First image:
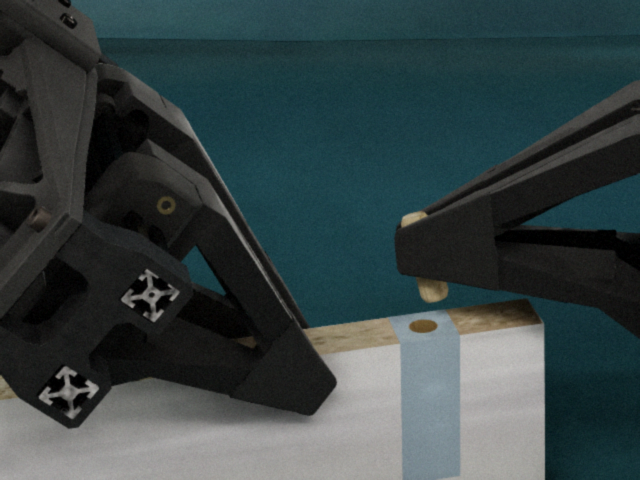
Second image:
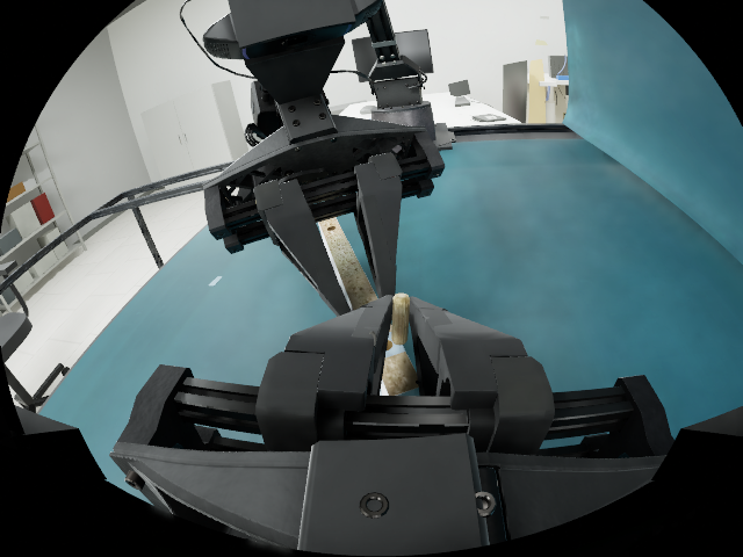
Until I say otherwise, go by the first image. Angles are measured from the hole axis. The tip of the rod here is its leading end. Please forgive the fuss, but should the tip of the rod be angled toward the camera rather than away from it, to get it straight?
No
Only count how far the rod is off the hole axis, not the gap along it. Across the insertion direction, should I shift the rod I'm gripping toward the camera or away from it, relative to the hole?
I should shift it toward the camera.
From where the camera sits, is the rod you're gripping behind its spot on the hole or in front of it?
Behind
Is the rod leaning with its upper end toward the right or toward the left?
Its upper end is leaning toward the left.
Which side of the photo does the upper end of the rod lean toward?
The left.
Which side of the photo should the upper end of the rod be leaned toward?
The right.
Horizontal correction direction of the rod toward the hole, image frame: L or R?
L
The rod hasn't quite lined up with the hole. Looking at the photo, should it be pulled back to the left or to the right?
It should be pulled back to the left.
